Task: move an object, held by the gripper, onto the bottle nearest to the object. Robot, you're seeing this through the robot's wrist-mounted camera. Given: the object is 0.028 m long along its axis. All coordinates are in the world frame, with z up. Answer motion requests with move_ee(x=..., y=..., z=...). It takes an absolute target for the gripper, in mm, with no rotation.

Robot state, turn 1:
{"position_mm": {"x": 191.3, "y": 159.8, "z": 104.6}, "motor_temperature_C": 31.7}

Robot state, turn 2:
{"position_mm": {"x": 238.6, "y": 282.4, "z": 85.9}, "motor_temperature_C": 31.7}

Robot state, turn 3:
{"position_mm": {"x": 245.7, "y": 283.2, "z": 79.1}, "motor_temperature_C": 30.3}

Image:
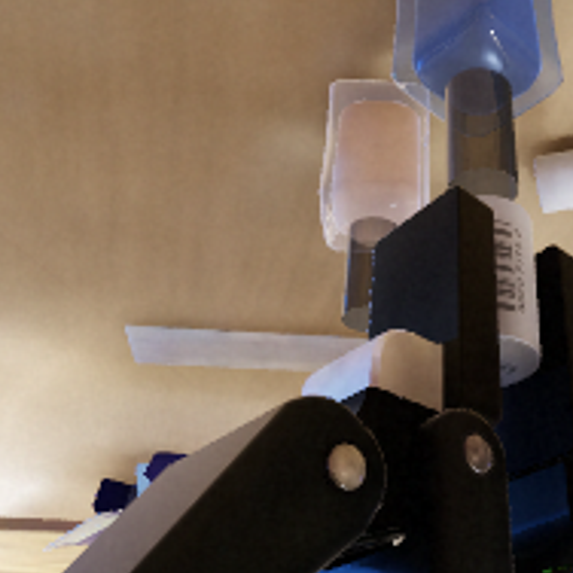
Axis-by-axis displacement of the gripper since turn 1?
{"x": 54.4, "y": 123.4, "z": -25.5}
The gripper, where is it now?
{"x": 245.7, "y": 283.2, "z": 79.1}
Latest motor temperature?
30.3 C
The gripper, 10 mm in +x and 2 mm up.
move_ee(x=255.7, y=283.2, z=81.1)
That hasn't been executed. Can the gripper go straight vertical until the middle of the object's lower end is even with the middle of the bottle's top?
move_ee(x=245.7, y=283.2, z=71.3)
